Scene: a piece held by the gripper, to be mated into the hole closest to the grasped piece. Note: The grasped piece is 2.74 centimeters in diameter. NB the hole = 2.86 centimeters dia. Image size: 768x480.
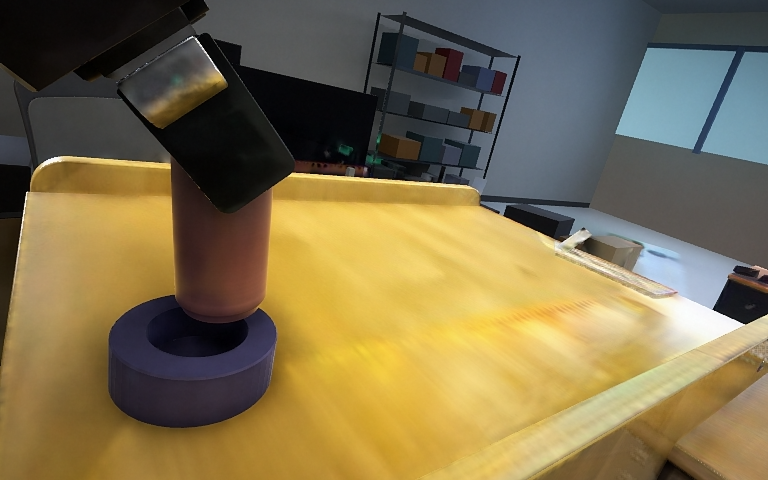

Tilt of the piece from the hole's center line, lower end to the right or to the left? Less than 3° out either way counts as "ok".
right

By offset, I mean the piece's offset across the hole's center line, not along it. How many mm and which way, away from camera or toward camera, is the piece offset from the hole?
9.6 mm away from the camera.

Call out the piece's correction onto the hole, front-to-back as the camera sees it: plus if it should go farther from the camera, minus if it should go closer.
-9.6 mm

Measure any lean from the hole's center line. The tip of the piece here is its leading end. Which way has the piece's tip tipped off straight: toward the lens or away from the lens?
Away from the lens, by 4.0°.

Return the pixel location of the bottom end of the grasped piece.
(222, 301)

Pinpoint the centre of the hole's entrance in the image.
(199, 328)

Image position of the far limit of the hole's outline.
(202, 305)

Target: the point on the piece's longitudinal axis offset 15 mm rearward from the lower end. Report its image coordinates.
(222, 261)

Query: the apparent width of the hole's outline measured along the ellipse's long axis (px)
103

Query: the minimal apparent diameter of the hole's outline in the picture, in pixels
52

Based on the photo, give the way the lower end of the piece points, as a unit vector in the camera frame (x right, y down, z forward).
[-0.17, 0.90, 0.40]

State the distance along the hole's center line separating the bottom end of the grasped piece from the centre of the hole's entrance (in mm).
4.2

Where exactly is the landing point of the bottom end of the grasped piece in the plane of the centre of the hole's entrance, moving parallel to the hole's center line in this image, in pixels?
(220, 312)

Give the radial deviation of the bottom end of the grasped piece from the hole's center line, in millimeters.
11.2
